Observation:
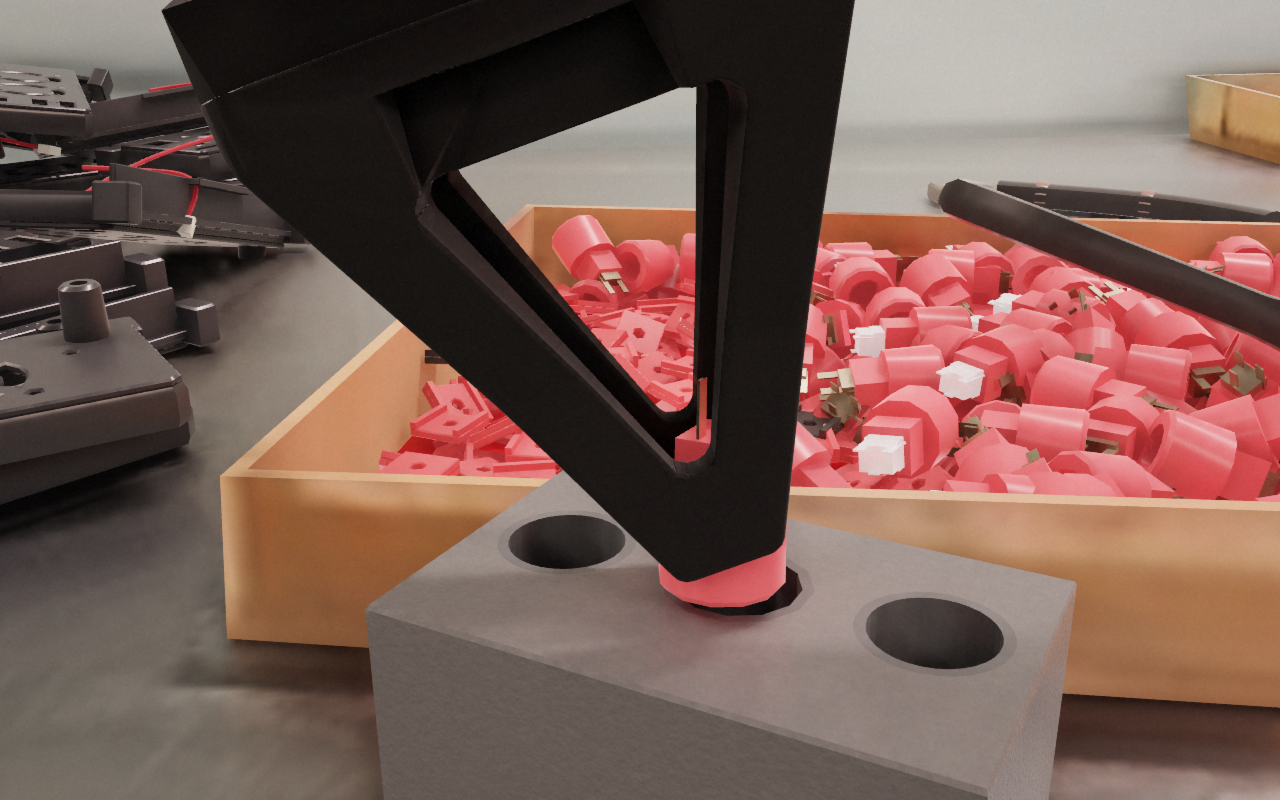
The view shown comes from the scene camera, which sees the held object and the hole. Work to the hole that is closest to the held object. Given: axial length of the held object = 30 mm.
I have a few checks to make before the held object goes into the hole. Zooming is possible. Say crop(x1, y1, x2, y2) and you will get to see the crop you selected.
crop(610, 450, 880, 720)
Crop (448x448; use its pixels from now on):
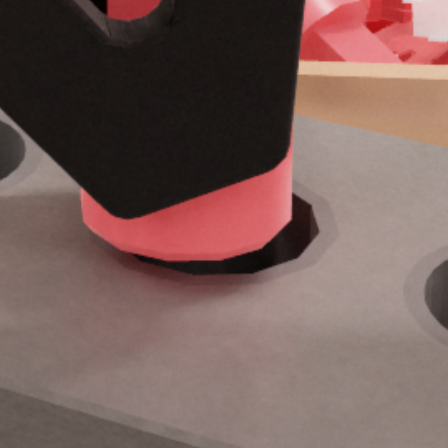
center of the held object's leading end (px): [184, 220]
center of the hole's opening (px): [211, 220]
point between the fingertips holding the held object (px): [188, 145]
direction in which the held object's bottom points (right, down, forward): [0.00, 0.96, 0.28]
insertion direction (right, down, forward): [0.01, 0.93, 0.36]
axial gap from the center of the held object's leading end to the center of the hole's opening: 2.0 mm
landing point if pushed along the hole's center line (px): [184, 241]
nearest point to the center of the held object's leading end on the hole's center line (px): [212, 199]
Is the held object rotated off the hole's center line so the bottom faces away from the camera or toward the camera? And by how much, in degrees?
toward, 5°
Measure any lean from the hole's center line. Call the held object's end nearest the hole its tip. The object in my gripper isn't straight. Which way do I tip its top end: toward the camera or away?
Toward the camera.
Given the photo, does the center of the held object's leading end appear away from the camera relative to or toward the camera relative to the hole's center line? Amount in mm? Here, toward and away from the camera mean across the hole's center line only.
toward, 3.6 mm
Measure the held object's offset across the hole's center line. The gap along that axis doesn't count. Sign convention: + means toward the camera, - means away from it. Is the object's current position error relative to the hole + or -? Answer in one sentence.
The error is +.
